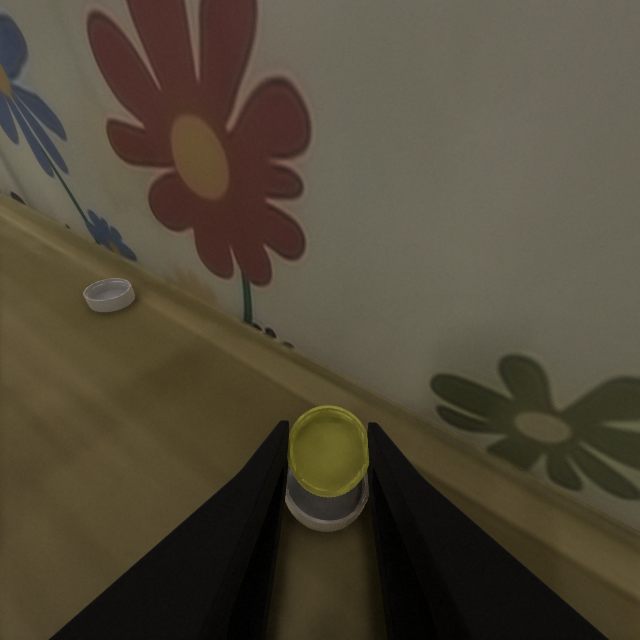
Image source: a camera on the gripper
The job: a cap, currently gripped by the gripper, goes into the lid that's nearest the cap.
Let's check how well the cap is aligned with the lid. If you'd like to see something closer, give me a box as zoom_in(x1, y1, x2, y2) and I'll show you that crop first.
zoom_in(210, 370, 450, 610)
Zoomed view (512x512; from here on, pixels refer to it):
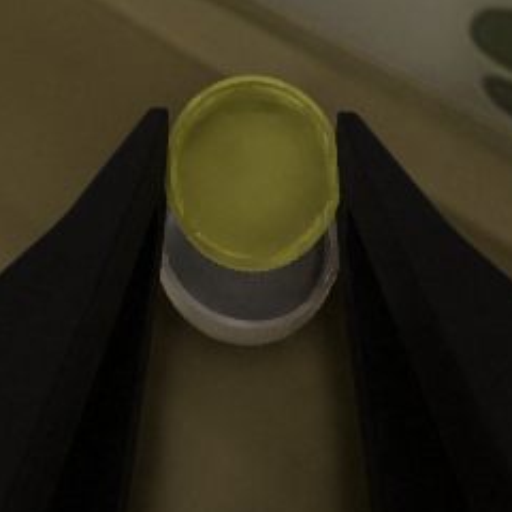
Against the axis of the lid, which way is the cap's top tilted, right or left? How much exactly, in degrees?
left, 1 degree
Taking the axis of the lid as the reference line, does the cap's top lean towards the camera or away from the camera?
towards
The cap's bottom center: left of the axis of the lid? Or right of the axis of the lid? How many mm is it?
left, 1 mm
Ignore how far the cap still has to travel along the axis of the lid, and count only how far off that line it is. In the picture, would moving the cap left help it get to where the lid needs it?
No
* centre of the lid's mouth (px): (249, 216)
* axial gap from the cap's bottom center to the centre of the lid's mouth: 24 mm
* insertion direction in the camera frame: [-0.08, 0.77, 0.63]
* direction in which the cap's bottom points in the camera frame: [0.00, 0.58, 0.82]
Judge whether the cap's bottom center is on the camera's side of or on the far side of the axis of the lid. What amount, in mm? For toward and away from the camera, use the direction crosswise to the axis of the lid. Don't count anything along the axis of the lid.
camera's side, 4 mm
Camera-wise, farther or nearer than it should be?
Nearer
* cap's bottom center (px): (251, 176)
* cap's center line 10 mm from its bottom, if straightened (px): (257, 148)
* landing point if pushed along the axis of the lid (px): (240, 233)
